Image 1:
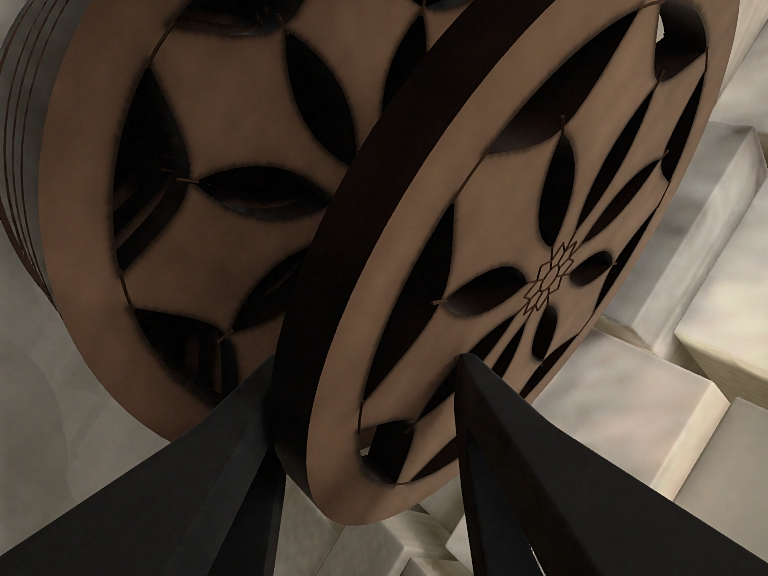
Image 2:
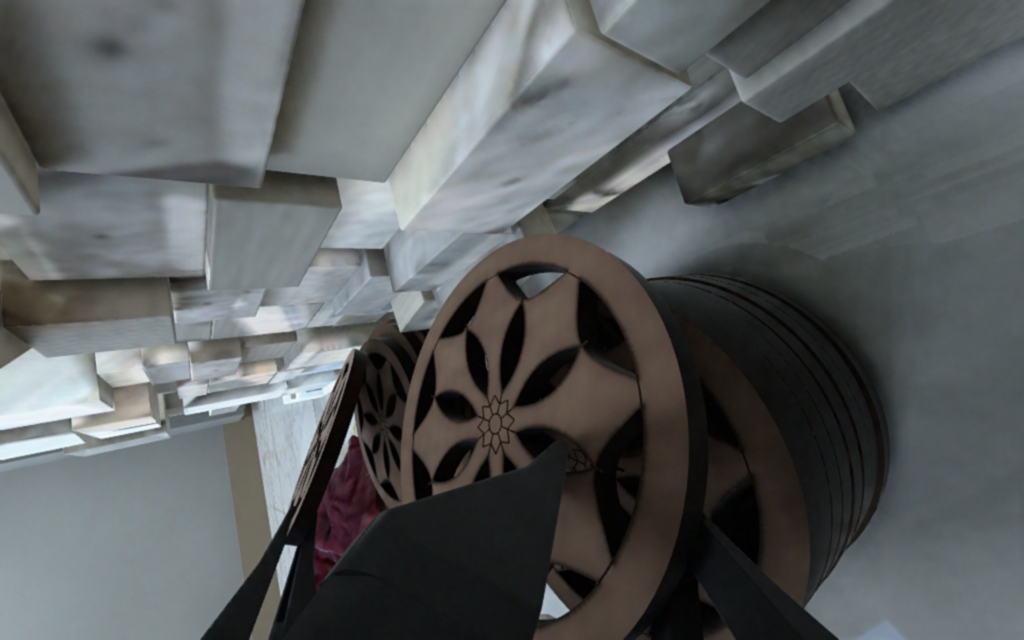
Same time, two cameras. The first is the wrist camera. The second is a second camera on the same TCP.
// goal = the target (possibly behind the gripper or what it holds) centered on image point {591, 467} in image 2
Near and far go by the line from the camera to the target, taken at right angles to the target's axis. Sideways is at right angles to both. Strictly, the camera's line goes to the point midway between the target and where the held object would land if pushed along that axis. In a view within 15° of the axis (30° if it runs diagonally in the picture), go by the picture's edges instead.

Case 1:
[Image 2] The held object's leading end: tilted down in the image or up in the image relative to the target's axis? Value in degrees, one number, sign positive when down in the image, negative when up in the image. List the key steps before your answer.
Leading end at (516, 425)
10 mm back along its center line: (494, 423)
If it were straight, that would be at (493, 433)
The difference has a component of 8.4 px up in the image
At about 3.0 px/mm, that's 8.4 / 3.0 = 2.8 mm
Its rear end leans asin(2.8 / 10) = 16° that way, so its leading end points down in the image
Answer: +16

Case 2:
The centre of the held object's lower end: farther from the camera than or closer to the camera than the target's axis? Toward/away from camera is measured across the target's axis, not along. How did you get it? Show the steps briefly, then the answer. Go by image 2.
Image 2: leading end at (516, 425), target at (591, 467)
Image 1: leading end at (514, 256), target at (375, 208)
Let g be the gap along the axis, d the offset away from image 2's camera, and s the offset downward in image 2
s ≈ -23.4 mm
In image 2 it looks 17.2 mm out along the axis: 0.73 g + 0.68 d + 0.07 s = 17.2
In image 1 it looks -1.9 mm across the axis (down is positive): -1.0 d - 0.01 s = -1.9
Solving: g = 23.8 mm, d = 2.1 mm
Answer: Farther

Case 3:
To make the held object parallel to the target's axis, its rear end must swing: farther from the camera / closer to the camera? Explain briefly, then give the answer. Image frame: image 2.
Leading end at (516, 425)
10 mm back along its center line: (494, 423)
If it were straight, that would be at (493, 433)
The difference has a component of 2.6 px closer to the camera
At about 1.65 px/mm, that's 2.6 / 1.65 = 1.6 mm
Its rear end leans asin(1.6 / 10) = 9° that way, so its leading end points farther from the camera
Answer: Farther
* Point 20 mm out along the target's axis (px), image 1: (432, 231)
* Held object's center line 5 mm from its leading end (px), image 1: (532, 267)
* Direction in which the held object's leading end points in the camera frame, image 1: [-0.70, -0.52, 0.49]
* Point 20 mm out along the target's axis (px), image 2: (553, 486)
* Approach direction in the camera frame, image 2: [0.77, -0.10, 0.63]
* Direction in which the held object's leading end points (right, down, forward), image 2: [0.75, 0.23, 0.62]
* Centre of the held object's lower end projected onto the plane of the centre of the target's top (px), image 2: (562, 409)
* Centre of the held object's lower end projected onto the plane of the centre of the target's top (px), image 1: (444, 228)

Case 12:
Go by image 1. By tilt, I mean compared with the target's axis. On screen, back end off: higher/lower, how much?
Lower, 9°
